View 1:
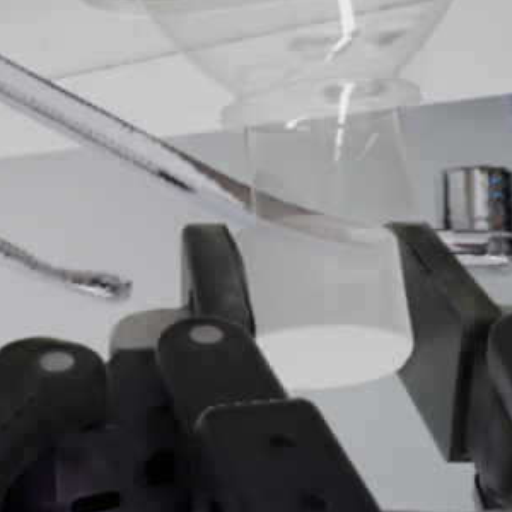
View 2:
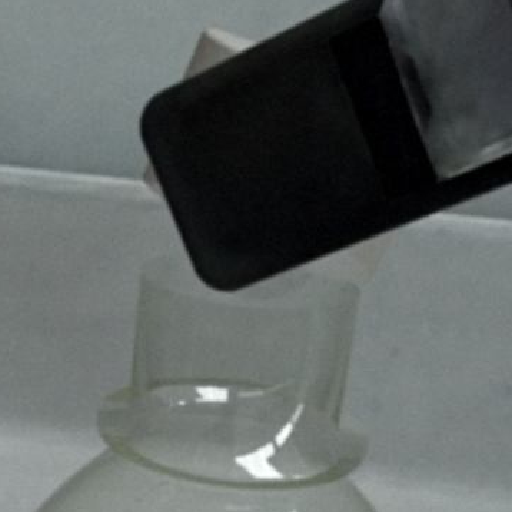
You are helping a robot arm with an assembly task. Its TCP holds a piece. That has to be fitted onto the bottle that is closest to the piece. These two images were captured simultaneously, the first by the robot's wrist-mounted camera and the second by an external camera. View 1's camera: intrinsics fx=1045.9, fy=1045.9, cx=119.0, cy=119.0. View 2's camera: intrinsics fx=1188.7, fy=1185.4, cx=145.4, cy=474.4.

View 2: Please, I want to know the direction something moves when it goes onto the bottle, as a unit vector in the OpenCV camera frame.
[-0.08, 0.91, 0.40]
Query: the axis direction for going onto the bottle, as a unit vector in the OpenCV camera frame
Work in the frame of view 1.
[-0.09, -0.97, 0.24]
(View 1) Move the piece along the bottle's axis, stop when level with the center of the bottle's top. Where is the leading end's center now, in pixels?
[288, 119]
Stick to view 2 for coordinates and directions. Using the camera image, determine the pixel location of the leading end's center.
[257, 225]
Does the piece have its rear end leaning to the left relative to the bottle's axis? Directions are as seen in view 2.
No
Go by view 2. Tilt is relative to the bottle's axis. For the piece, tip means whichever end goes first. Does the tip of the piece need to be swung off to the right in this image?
Yes.
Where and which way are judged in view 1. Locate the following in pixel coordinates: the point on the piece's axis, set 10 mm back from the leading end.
[311, 313]
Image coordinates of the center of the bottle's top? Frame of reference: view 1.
[320, 115]
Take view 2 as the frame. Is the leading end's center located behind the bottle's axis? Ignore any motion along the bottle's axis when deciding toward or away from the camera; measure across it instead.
Yes
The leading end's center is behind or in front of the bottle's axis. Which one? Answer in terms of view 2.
Behind
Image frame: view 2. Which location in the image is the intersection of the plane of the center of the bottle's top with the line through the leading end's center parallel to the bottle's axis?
[236, 404]
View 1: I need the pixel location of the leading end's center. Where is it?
[305, 254]
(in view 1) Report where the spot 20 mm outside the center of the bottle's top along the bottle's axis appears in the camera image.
[336, 234]
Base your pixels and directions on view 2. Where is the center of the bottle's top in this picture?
[232, 418]
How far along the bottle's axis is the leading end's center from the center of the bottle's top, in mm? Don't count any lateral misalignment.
22.7 mm
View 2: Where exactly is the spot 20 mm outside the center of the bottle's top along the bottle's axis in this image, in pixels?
[251, 257]
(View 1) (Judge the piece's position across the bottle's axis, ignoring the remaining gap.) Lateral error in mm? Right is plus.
-5.4 mm
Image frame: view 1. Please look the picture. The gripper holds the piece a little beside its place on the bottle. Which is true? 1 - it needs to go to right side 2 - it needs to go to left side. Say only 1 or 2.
1
